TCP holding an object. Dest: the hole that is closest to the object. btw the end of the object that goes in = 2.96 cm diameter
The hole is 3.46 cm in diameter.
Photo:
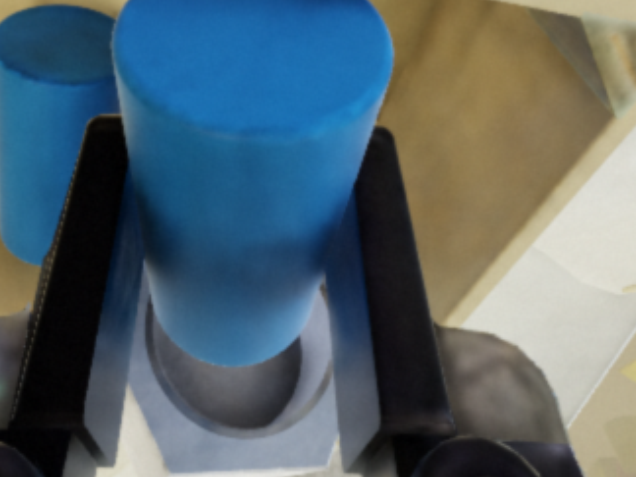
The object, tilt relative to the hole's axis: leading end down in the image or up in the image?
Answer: down
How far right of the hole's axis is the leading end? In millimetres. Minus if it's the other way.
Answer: -4
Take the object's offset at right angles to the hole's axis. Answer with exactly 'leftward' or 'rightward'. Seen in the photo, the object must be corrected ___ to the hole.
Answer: rightward
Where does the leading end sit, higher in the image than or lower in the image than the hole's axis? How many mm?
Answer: 5 mm higher
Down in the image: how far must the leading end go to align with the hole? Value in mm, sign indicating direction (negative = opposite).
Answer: 5
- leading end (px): (233,283)
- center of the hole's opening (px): (244,323)
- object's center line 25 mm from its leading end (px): (239,208)
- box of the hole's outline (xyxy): [153, 236, 330, 429]
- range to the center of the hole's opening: 11.5 cm
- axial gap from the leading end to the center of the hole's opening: 8 mm
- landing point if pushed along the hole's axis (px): (224,295)
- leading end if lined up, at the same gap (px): (255,312)
